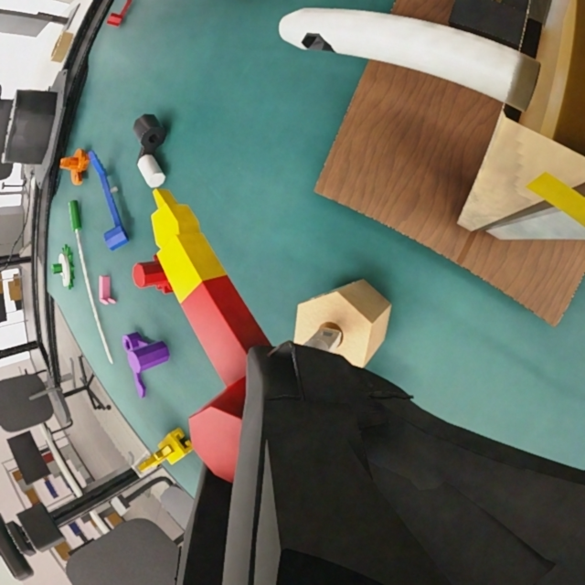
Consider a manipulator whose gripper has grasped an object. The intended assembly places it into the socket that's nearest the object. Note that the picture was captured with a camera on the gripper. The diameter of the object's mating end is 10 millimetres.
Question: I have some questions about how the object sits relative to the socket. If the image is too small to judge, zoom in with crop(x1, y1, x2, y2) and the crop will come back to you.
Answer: crop(270, 300, 370, 400)
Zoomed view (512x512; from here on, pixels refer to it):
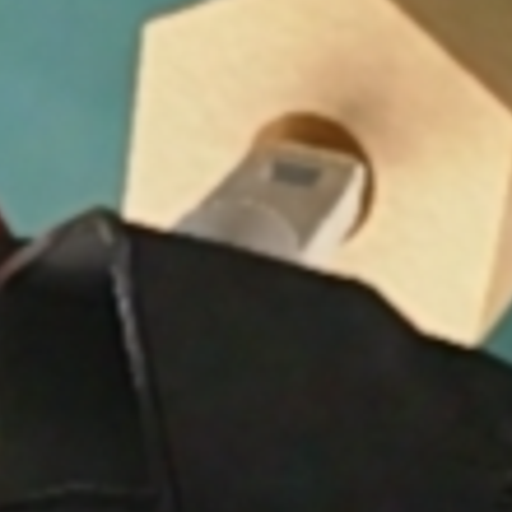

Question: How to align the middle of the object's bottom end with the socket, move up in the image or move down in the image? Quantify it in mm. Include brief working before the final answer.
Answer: Leading end at (320, 162), socket at (308, 181)
Gap along the axis ≈ 1.4 mm
Pushed straight in, it lands at (327, 157)
Its miss has a component of 26.7 px up in the image
Scale that way ≈ 11.93 px/mm
Offset = 26.7 / 11.93 = 2.2 mm
Answer: 2.2 mm down

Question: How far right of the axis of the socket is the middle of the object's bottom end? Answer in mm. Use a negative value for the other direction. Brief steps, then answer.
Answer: Leading end at (320, 162), socket at (308, 181)
Gap along the axis ≈ 1.4 mm
Pushed straight in, it lands at (327, 157)
Its miss has a component of 18.0 px right
Scale that way ≈ 11.77 px/mm
Offset = 18.0 / 11.77 = 1.5 mm
Answer: +1.5

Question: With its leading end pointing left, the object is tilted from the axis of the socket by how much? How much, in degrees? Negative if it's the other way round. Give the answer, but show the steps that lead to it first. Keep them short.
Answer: Leading end at (320, 162)
10 mm back along its center line: (286, 205)
If it were straight, that would be at (266, 201)
The difference has a component of 19.2 px right
At about 12.84 px/mm, that's 19.2 / 12.84 = 1.5 mm
Its rear end leans asin(1.5 / 10) = 9° that way, so its leading end points left
Answer: +9

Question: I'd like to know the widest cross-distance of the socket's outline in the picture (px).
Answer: 145

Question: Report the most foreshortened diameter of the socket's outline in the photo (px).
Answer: 127

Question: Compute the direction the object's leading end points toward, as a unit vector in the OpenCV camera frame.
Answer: [0.37, -0.19, 0.91]

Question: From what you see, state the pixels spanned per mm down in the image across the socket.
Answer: 11.8
